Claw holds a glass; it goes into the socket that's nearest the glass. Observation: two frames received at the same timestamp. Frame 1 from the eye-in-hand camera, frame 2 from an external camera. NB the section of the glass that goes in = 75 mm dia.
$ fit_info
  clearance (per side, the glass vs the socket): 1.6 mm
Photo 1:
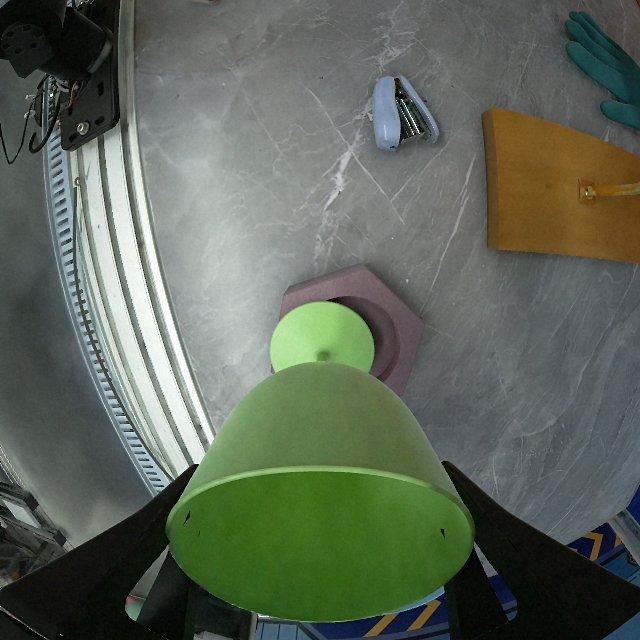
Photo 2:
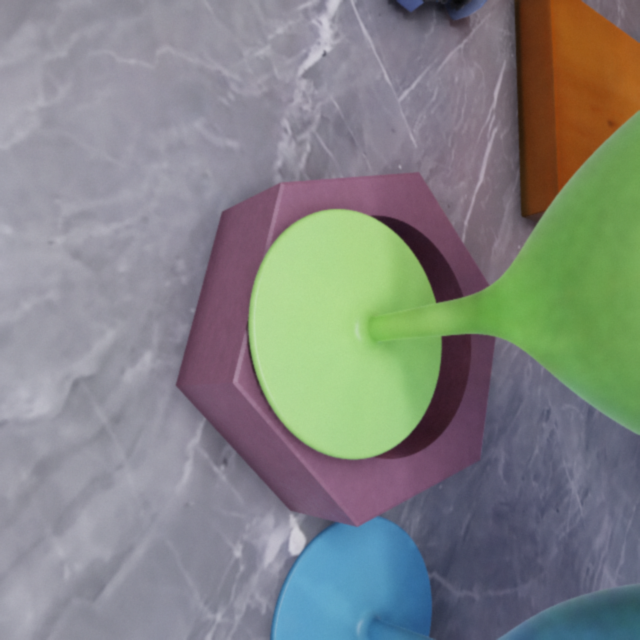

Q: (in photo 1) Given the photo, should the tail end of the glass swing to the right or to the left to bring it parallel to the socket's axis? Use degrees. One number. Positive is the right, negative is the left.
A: -1
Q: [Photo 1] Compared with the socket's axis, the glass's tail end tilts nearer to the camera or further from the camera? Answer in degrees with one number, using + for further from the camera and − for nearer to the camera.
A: -1
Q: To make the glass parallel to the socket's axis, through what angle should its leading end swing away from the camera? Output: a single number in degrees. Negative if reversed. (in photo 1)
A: -1
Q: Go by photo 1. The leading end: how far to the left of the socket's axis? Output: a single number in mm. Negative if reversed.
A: +18.2
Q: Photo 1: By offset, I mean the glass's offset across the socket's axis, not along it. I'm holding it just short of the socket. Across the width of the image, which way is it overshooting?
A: To the left.
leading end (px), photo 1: (321, 352)
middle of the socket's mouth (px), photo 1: (347, 349)
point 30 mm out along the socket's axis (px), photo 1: (350, 366)
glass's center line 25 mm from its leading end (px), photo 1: (321, 366)
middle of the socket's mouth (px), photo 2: (392, 335)
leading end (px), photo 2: (354, 332)
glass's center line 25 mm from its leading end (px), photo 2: (414, 323)
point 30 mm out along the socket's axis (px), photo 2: (465, 326)
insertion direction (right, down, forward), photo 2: [-0.61, 0.10, 0.79]
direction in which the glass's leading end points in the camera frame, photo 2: [-0.61, 0.11, 0.78]
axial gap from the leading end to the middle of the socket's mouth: 2.4 mm
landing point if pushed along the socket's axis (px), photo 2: (348, 332)
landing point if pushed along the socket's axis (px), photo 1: (322, 351)
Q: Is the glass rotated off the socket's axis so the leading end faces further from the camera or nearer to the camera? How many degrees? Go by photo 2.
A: 1° nearer
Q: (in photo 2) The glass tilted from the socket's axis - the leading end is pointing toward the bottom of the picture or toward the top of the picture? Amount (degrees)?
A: 0°
